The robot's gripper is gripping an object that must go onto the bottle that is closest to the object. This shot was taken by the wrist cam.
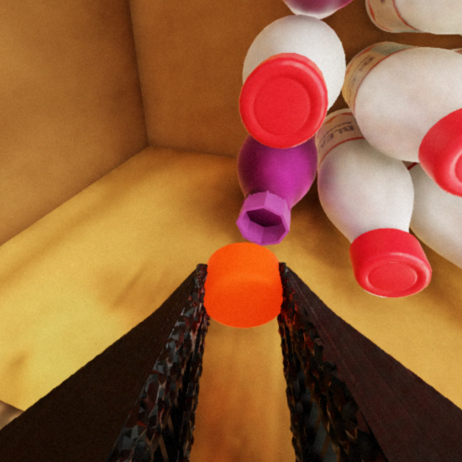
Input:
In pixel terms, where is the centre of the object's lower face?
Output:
(243, 271)

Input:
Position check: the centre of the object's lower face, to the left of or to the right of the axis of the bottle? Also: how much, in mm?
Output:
3.3 mm left

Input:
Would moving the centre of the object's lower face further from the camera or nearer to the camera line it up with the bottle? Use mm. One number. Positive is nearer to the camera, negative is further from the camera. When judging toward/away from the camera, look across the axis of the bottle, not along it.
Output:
5.5

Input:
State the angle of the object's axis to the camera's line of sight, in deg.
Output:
47.2

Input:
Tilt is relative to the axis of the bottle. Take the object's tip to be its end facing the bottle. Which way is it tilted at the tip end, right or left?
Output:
left

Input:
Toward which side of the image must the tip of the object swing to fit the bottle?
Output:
Right

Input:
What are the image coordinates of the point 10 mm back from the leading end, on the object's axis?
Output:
(243, 292)

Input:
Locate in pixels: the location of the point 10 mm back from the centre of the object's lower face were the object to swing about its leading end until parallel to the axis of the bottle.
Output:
(237, 292)

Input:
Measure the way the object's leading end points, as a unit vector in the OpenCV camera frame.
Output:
[0.00, -0.49, 0.87]

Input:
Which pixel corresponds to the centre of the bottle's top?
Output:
(262, 226)

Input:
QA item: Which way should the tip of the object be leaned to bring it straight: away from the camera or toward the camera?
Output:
The tip should be leaned 6.6° toward the camera.

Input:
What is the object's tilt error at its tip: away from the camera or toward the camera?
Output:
The tip is off by 6.6° away from the camera.

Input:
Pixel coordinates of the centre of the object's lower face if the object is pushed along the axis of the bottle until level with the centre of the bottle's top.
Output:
(253, 233)
